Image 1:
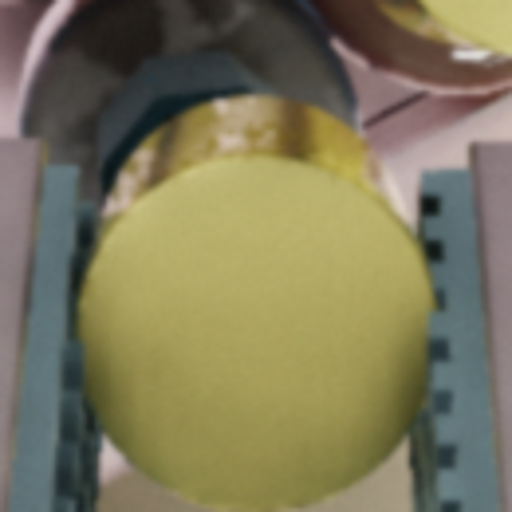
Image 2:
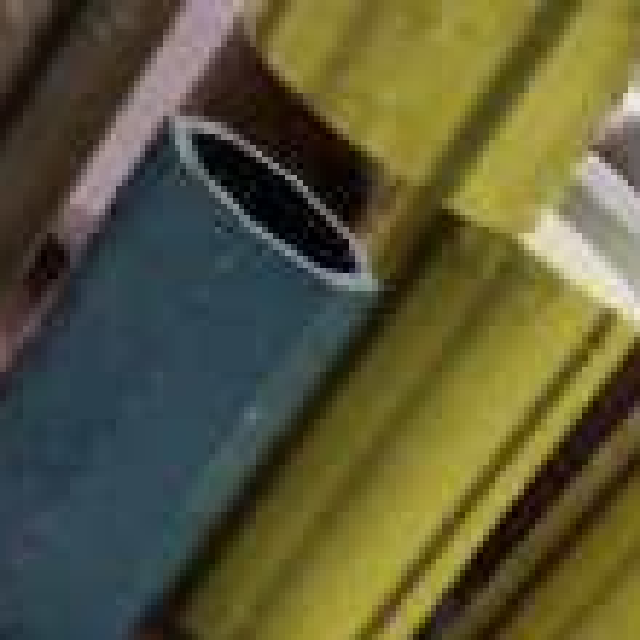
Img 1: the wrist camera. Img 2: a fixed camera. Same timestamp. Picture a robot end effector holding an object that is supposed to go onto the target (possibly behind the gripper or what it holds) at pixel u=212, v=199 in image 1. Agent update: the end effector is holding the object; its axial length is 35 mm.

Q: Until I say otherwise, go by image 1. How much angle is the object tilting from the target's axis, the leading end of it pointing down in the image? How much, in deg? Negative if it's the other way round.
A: 0.8
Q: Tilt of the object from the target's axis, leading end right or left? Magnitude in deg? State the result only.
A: Right, 3.1°
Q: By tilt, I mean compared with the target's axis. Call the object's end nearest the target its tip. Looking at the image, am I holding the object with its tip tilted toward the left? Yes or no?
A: No
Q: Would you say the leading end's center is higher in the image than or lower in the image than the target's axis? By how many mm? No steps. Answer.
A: Lower, 2.3 mm
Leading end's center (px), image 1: [254, 249]
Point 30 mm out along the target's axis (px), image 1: [235, 265]
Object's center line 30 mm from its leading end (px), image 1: [256, 320]
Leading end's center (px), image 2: [390, 125]
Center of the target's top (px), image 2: [275, 203]
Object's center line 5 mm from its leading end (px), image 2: [439, 48]
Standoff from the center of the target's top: 8.2 mm
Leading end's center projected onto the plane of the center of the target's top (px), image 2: [309, 240]
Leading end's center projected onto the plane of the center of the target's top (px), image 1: [247, 232]
